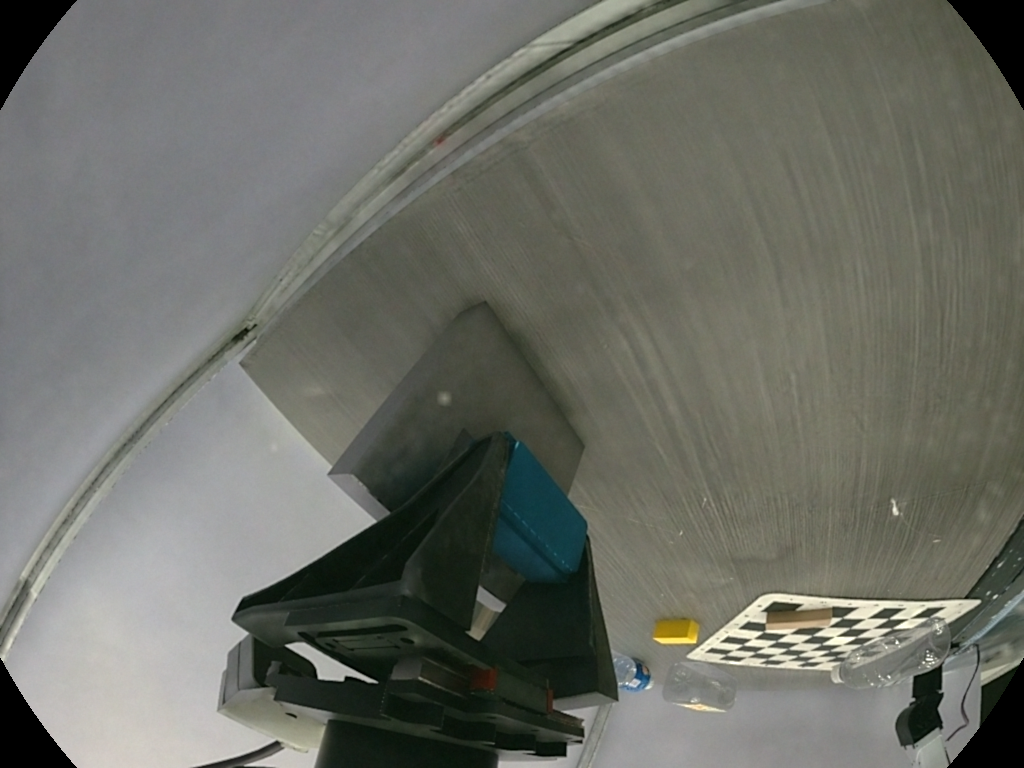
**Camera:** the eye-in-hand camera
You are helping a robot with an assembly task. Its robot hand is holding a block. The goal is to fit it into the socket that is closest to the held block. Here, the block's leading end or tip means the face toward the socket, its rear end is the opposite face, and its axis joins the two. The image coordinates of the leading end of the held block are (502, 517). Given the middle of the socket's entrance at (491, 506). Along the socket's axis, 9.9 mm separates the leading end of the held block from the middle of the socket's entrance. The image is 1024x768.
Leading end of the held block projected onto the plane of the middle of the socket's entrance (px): (486, 516)
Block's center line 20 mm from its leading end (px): (542, 512)

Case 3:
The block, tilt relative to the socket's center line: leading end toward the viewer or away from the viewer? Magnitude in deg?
Toward, 2 deg

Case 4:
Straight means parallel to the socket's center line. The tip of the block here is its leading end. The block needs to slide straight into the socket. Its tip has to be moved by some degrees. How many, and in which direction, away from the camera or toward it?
2 degrees, away from the camera.
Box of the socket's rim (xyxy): [423, 426, 541, 576]
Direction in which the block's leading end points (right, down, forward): [-0.78, 0.28, 0.56]

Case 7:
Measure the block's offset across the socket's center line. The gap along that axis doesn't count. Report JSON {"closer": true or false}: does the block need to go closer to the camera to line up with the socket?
{"closer": false}

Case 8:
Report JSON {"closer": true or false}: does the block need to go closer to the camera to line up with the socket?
{"closer": false}

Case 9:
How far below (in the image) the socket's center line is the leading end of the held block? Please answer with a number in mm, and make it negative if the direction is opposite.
4.5

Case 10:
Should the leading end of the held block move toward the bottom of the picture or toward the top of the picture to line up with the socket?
Up
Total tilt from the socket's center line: 5 deg
